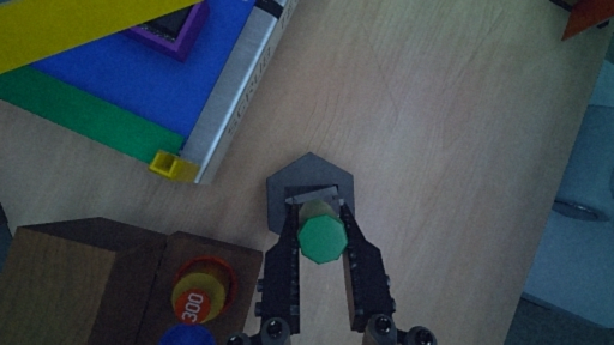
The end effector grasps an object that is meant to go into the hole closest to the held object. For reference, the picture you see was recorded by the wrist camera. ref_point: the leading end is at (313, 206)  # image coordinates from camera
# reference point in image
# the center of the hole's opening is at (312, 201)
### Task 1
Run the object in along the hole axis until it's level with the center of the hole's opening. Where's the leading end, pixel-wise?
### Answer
(312, 206)
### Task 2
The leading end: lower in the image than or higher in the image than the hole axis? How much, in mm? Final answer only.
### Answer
Lower, 3.7 mm
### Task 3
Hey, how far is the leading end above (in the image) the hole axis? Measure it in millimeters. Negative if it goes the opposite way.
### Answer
-3.7
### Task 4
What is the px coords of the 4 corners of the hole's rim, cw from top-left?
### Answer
(284, 186), (337, 184), (339, 217), (285, 219)
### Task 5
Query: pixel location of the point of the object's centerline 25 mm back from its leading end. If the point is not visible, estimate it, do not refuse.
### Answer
(315, 211)
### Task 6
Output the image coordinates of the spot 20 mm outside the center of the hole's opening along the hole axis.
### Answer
(316, 203)
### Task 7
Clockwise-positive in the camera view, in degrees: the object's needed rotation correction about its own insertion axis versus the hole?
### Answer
12.0°
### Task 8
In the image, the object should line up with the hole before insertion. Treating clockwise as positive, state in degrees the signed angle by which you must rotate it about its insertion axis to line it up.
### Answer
+12.0°
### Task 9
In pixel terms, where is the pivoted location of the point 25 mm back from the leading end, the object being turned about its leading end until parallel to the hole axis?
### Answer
(319, 209)
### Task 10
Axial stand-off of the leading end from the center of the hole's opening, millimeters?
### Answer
Hard to tell when looking along the axis: roughly 0 to 12 mm. A look from the side would settle it.
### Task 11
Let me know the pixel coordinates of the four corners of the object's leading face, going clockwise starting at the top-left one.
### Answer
(284, 198), (335, 185), (343, 215), (291, 228)
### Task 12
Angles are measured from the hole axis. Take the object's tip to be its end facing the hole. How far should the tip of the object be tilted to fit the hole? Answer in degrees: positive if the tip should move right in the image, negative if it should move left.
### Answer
-7.5°
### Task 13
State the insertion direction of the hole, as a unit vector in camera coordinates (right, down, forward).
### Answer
[-0.14, 0.05, 0.99]
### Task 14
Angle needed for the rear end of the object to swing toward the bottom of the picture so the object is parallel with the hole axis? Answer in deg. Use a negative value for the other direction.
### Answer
-3.1
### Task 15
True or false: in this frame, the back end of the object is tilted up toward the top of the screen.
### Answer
False
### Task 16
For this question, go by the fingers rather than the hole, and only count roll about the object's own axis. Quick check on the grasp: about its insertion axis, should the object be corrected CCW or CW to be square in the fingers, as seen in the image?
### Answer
CW
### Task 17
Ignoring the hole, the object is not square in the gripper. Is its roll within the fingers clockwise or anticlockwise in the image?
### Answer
Anticlockwise
